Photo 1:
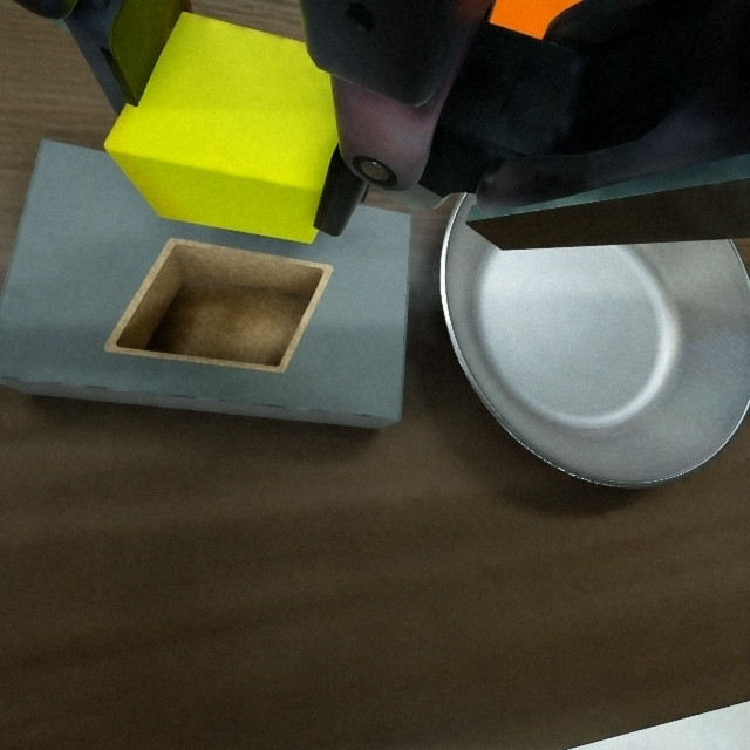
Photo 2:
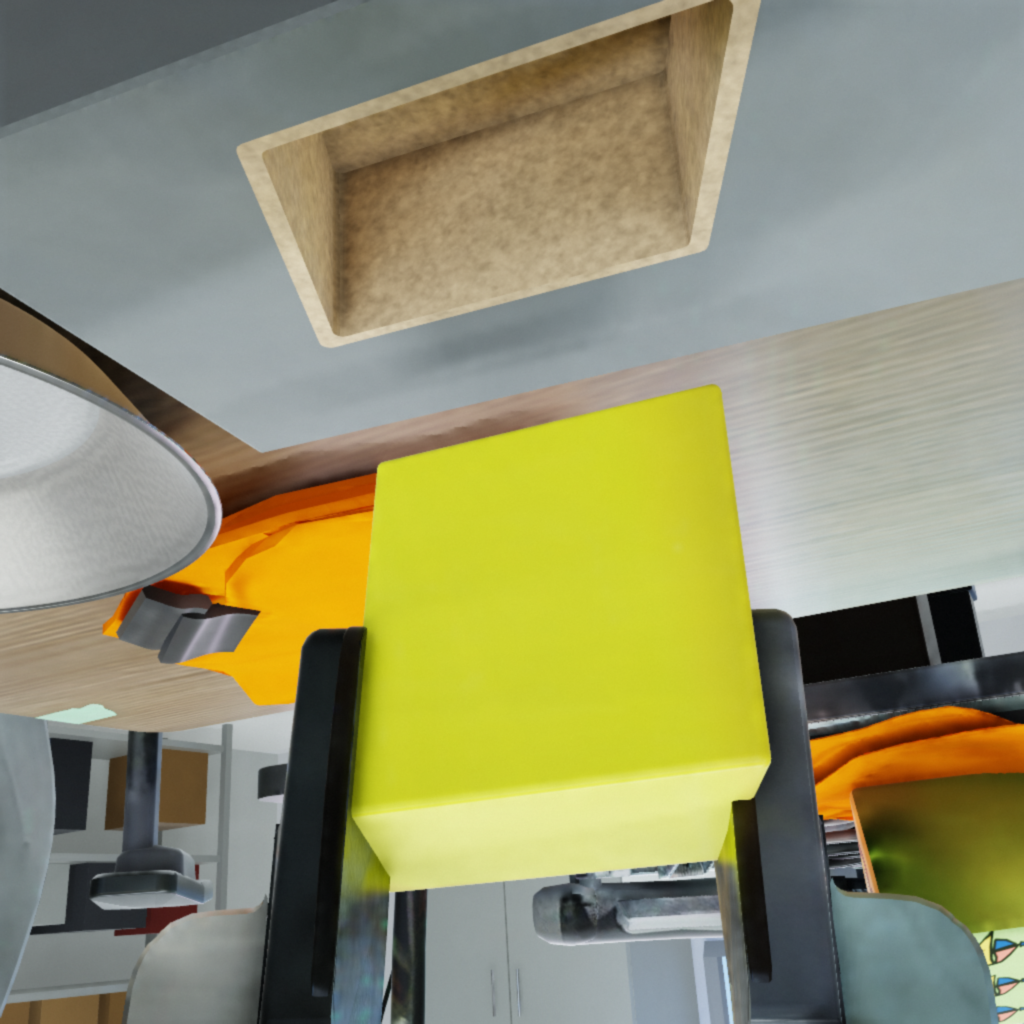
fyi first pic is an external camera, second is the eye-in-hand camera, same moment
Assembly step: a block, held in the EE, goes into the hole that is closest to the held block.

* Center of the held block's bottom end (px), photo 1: (261,184)
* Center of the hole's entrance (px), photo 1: (227,305)
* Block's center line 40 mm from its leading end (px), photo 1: (254,104)
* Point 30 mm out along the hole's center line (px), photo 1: (220,260)
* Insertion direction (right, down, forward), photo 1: [-0.24, 0.20, 0.95]
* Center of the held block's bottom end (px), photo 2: (541,496)
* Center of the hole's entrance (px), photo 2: (492,203)
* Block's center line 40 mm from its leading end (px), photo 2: (546,837)
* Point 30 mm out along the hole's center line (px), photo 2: (511,479)
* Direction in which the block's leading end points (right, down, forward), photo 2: [0.00, -0.83, 0.55]
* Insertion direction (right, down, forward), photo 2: [-0.06, -0.93, 0.35]
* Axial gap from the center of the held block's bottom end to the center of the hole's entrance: 21 mm
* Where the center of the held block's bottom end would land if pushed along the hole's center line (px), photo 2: (529,339)
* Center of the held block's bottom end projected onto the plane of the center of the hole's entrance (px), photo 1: (260,224)
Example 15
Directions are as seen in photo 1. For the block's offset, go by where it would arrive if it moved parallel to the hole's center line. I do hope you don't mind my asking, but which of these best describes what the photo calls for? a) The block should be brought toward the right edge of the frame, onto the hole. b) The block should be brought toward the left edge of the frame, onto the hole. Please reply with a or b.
b
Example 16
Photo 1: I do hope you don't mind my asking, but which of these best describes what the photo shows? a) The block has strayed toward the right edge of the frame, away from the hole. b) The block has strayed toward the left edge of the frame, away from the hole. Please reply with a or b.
a
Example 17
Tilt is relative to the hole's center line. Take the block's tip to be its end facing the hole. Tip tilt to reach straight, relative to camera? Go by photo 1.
13.0° toward the camera.
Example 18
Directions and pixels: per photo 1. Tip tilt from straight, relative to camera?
13.0° away from the camera.
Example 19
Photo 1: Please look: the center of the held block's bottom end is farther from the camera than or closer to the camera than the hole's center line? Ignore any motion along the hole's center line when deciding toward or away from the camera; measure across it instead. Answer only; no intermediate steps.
Farther
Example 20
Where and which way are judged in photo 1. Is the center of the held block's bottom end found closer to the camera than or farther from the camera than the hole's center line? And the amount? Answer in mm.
Farther, 26 mm
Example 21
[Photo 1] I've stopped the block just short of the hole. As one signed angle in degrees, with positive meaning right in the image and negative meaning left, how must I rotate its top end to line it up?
3.3°
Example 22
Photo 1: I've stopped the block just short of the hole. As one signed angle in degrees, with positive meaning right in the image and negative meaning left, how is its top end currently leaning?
-3.3°
